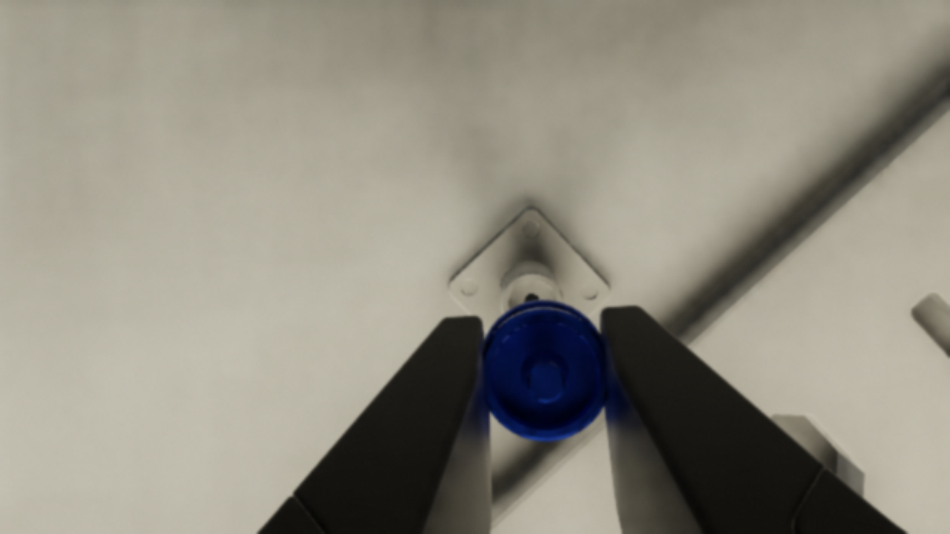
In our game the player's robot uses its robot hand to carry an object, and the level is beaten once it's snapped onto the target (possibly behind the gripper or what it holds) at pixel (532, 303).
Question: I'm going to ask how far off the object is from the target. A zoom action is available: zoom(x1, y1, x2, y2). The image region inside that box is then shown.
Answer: zoom(360, 230, 660, 530)
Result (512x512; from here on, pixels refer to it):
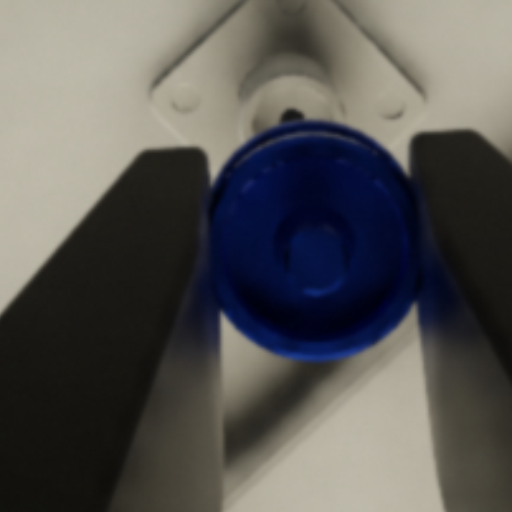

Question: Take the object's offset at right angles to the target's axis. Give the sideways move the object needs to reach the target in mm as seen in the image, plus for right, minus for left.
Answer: -0.9 mm

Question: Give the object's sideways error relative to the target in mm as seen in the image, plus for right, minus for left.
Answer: +0.9 mm

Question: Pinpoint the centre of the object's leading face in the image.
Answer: (311, 225)

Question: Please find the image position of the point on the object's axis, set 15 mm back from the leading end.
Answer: (314, 248)

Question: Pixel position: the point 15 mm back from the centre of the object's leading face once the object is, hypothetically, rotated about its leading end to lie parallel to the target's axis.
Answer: (322, 275)

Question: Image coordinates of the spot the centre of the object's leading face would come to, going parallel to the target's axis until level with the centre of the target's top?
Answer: (304, 191)

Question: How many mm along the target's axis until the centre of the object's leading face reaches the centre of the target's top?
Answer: Unclear from nearly end-on: probably 3 to 16 mm. A look from the side would settle it.

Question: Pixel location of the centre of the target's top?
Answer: (293, 125)

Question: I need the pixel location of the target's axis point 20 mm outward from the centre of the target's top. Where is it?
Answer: (302, 167)

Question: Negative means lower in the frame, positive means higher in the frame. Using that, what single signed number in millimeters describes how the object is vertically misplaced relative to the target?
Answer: -5.0 mm

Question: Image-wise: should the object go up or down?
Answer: Up

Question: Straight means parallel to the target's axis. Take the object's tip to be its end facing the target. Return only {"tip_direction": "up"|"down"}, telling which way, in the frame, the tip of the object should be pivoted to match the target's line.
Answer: {"tip_direction": "up"}

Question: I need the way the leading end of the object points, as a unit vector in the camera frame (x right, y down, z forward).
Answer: [0.06, 0.01, 1.00]

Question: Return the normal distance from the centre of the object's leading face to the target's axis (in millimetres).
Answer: 5.1
